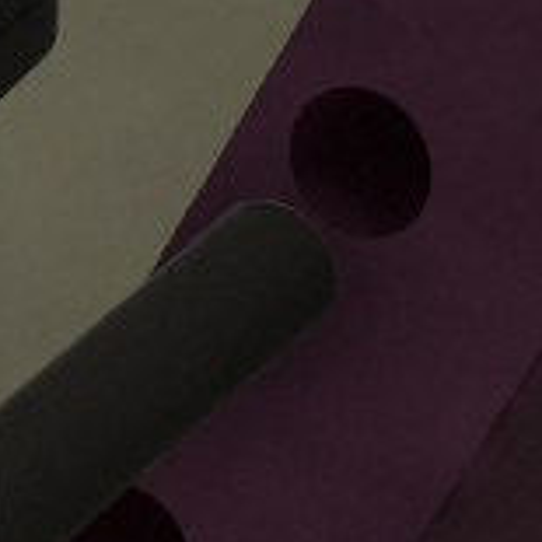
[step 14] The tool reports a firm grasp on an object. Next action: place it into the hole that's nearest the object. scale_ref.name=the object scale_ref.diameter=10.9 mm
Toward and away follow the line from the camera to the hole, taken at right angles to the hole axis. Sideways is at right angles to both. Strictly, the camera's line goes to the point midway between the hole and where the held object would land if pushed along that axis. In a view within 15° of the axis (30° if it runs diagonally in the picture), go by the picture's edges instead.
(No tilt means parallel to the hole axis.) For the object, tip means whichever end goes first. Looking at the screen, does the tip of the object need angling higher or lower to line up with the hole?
Lower

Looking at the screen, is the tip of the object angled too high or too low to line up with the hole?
Too high

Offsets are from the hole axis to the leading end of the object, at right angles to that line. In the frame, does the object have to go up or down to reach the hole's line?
It has to go up in the frame.

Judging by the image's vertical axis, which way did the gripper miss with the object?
Down

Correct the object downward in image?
No

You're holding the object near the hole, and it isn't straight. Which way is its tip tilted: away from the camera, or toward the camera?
toward

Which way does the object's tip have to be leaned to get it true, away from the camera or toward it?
Away
